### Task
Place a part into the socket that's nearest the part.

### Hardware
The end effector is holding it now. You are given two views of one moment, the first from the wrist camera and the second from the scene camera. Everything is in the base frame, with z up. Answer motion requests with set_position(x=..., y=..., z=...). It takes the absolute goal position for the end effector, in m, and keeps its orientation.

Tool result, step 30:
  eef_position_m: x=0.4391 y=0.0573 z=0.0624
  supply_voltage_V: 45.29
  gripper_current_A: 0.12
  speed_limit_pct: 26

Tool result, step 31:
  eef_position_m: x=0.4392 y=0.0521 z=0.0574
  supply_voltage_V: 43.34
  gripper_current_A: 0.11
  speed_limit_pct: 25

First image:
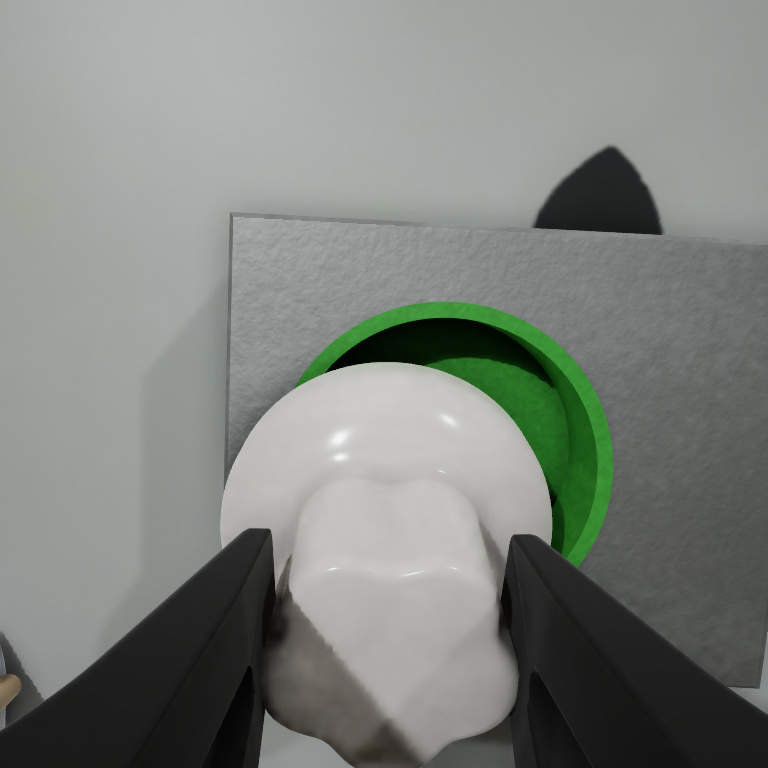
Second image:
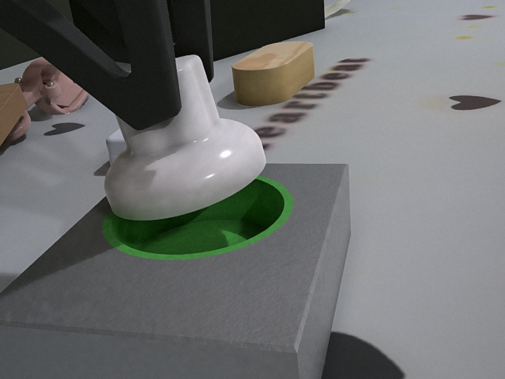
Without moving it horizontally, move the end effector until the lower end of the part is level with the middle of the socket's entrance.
set_position(x=0.4392, y=0.0521, z=0.0525)
